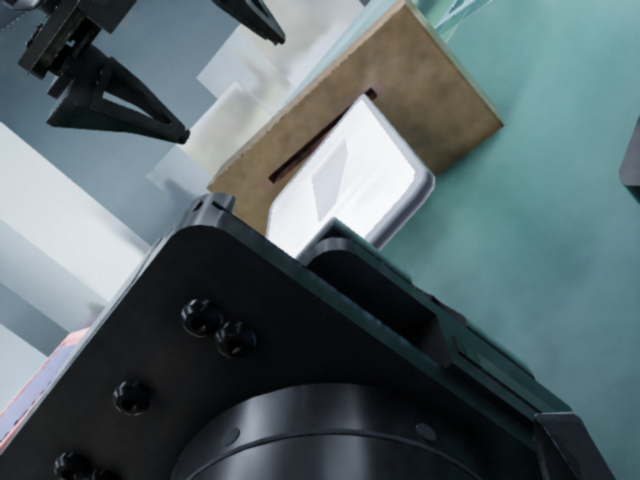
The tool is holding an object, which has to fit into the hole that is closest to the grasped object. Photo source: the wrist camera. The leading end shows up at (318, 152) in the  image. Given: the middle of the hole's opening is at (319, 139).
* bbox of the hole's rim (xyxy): [267, 87, 378, 184]
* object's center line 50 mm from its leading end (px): (321, 176)
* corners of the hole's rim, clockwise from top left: (267, 177), (371, 87), (378, 95), (274, 184)
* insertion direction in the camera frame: [0.13, -0.52, 0.84]
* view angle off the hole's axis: 23 deg
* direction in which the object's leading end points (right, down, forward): [-0.03, -0.37, 0.93]
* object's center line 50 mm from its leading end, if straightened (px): (304, 191)
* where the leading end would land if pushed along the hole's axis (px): (321, 141)
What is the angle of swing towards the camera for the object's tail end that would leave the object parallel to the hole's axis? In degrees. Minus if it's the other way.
-12
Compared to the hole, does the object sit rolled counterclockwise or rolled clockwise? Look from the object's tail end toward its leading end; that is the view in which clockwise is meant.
counterclockwise
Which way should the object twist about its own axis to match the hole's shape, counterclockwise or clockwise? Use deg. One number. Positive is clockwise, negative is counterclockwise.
7
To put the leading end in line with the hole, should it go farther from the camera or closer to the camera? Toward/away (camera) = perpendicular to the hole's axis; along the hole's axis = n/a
closer
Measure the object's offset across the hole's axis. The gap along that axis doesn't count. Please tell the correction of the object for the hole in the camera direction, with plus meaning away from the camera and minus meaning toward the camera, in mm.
-1 mm
